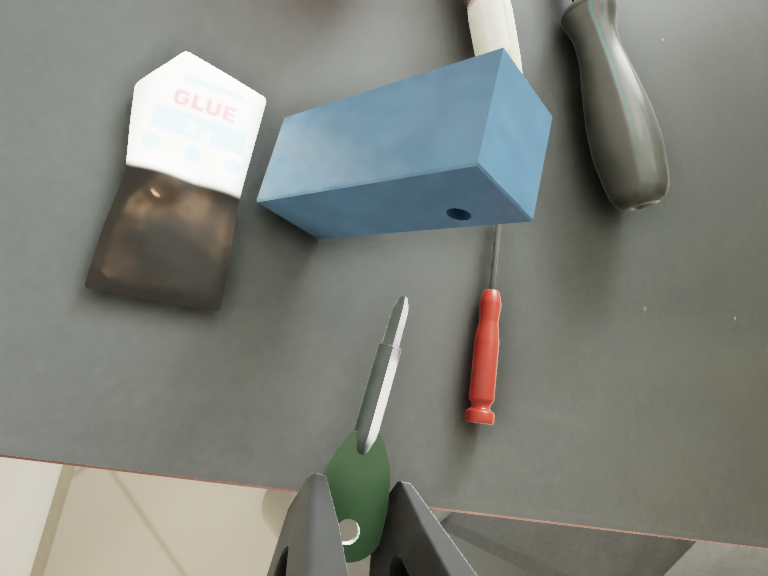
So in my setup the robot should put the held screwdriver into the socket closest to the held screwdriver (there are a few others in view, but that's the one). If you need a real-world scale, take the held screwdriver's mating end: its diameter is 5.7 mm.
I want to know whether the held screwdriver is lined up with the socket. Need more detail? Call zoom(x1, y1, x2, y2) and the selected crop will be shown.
zoom(230, 140, 530, 440)
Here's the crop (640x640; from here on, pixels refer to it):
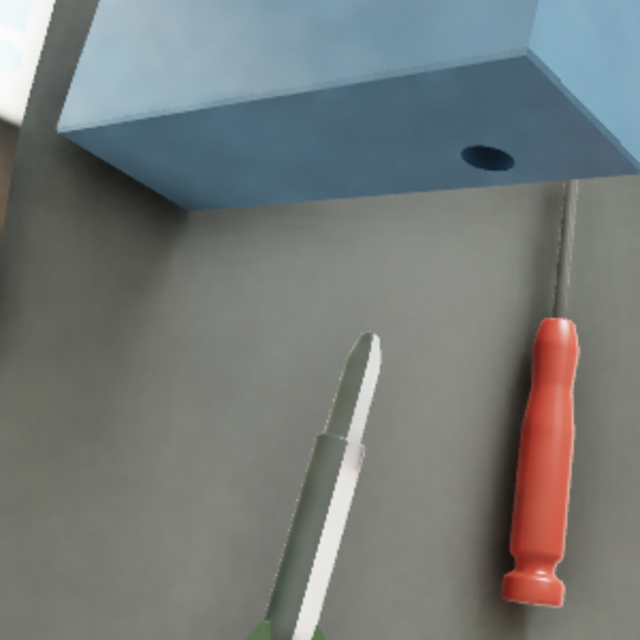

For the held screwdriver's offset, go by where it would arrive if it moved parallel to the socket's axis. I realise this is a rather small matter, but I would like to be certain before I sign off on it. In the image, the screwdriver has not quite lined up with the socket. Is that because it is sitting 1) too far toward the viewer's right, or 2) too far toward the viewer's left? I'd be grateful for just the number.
2

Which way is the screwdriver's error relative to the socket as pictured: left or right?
Left

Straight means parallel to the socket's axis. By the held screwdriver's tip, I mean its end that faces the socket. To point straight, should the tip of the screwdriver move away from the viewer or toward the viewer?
away

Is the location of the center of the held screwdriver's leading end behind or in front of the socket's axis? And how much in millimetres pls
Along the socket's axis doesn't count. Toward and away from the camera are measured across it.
2 mm behind

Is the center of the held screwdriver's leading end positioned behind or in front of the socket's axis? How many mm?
2 mm behind

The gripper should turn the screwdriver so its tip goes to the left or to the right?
So the tip goes to the left.

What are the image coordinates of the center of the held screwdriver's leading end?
(371, 333)

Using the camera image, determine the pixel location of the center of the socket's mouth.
(487, 158)

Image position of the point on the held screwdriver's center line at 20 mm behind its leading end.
(322, 504)

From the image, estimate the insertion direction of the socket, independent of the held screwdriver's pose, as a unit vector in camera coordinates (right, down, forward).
[0.24, -0.93, 0.27]

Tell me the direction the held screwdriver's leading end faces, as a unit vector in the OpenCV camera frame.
[0.28, -0.94, 0.20]

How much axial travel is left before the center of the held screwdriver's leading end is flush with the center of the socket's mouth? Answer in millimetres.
24 mm

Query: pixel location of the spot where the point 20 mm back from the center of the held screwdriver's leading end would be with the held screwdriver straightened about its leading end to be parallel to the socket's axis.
(328, 505)

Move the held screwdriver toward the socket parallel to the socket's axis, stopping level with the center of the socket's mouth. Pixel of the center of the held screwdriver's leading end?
(417, 148)
